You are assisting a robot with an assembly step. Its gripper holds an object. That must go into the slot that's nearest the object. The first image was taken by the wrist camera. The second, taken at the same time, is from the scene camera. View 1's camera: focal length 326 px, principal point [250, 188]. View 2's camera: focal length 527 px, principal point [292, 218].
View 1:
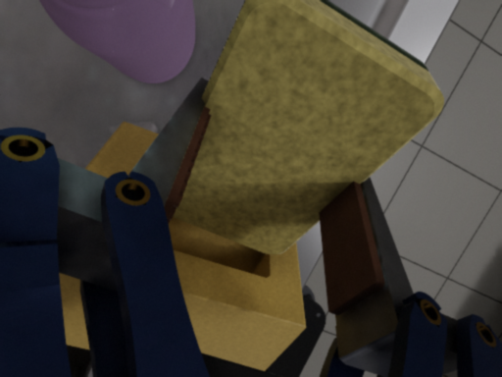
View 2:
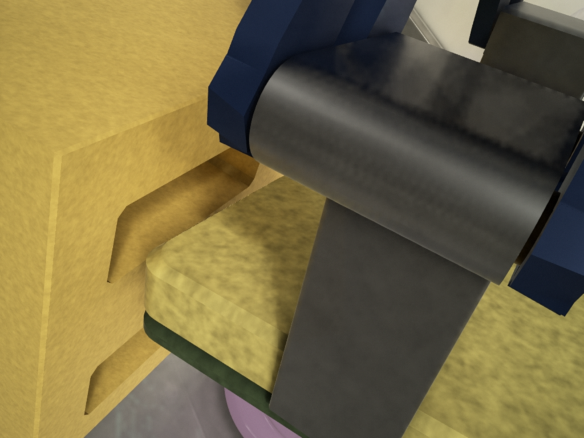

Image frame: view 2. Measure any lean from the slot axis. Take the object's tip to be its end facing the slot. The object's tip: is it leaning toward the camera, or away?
away
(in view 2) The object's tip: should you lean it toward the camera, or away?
toward
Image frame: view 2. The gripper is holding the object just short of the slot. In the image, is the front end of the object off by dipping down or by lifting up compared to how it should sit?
down
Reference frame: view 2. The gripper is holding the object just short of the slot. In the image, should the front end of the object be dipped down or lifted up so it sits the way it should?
up
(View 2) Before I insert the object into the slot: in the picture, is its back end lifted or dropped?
Lifted
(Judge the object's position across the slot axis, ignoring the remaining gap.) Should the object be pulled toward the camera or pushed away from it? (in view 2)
pulled
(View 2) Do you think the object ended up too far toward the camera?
No
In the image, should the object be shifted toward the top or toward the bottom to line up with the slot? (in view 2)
Toward the top
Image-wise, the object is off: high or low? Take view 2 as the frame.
Low
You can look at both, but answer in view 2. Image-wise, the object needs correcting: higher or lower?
Higher
